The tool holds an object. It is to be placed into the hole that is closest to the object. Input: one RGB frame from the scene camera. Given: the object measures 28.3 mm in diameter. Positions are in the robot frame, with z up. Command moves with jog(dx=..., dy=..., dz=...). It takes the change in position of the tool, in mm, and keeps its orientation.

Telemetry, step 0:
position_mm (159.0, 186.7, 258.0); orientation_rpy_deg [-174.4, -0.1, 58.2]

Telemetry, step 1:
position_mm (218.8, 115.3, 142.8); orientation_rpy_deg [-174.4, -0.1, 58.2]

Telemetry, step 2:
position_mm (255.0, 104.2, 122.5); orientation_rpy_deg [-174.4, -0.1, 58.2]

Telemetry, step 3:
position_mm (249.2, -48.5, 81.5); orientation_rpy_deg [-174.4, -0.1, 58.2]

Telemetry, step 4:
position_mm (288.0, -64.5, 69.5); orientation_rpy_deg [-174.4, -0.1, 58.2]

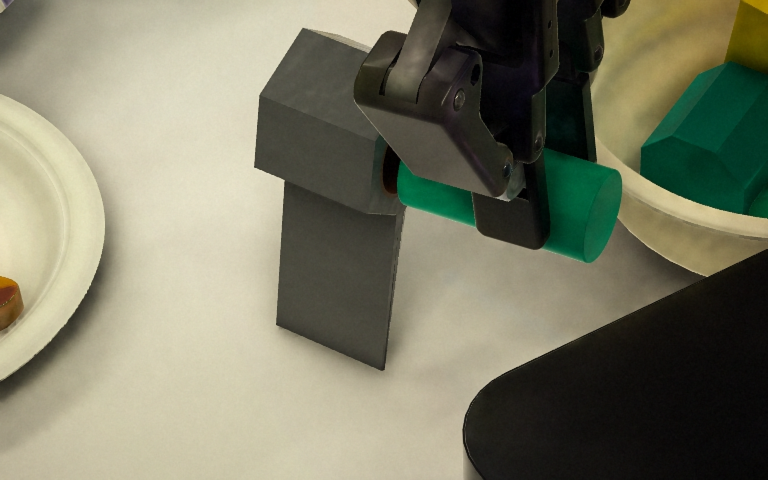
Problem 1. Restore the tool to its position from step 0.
jog(dx=-129.0, dy=251.2, dz=188.5)

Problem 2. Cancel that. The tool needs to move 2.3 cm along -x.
jog(dx=-23.0, dy=0.0, dz=0.0)
